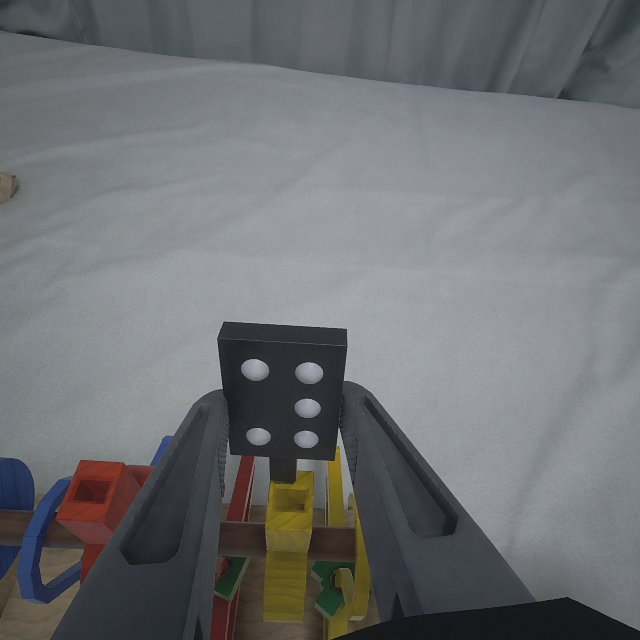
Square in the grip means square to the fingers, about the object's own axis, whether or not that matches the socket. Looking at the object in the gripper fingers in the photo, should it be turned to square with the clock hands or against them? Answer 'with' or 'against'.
against
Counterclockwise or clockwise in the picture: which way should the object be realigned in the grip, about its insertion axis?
counterclockwise
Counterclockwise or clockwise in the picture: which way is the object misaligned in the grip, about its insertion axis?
clockwise
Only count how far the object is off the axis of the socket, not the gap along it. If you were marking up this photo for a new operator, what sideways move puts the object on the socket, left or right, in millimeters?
Right, 2.4 mm
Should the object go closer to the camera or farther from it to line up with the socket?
Closer
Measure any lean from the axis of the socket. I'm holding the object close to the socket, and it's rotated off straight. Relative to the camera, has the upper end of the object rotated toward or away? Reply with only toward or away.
away
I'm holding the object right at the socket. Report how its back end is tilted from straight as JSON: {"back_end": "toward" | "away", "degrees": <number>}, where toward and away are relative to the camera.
{"back_end": "away", "degrees": 14}
